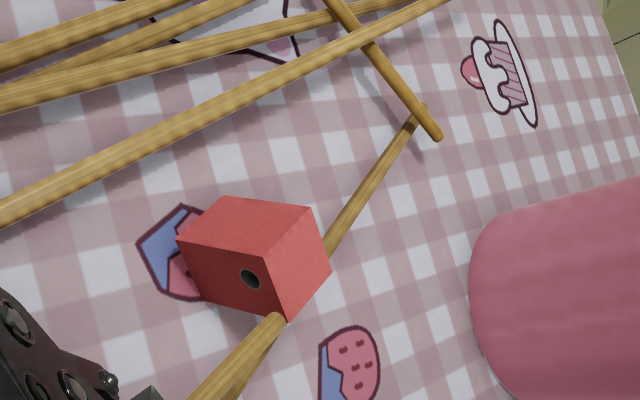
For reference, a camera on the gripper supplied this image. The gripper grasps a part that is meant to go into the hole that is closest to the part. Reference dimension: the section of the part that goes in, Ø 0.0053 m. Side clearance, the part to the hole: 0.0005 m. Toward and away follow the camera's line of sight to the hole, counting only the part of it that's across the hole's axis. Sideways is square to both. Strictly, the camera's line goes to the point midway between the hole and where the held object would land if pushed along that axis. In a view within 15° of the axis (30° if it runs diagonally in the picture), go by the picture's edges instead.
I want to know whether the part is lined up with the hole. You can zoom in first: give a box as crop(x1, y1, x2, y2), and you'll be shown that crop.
crop(200, 200, 400, 400)
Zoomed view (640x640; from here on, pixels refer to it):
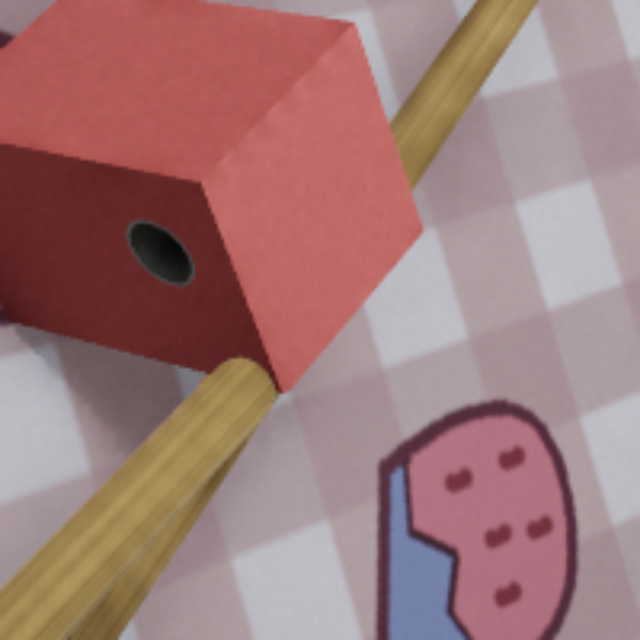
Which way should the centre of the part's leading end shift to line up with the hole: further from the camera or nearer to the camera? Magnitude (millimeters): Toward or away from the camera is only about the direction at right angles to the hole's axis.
further, 10 mm
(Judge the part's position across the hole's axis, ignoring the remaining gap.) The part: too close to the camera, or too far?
Too close
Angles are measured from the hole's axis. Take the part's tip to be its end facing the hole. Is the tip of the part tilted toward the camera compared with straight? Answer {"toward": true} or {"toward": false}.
{"toward": false}
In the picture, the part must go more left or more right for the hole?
More left
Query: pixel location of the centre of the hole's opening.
x=160, y=253
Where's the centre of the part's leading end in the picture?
x=252, y=380
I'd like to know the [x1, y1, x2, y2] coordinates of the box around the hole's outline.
[130, 222, 191, 283]
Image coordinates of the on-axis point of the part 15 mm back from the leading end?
x=144, y=494
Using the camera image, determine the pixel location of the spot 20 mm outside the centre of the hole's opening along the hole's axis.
x=7, y=414
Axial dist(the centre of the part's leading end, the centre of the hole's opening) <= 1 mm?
no
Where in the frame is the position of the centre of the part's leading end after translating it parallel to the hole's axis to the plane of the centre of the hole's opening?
x=317, y=304
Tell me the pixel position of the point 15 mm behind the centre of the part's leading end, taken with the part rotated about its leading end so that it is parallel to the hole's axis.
x=134, y=515
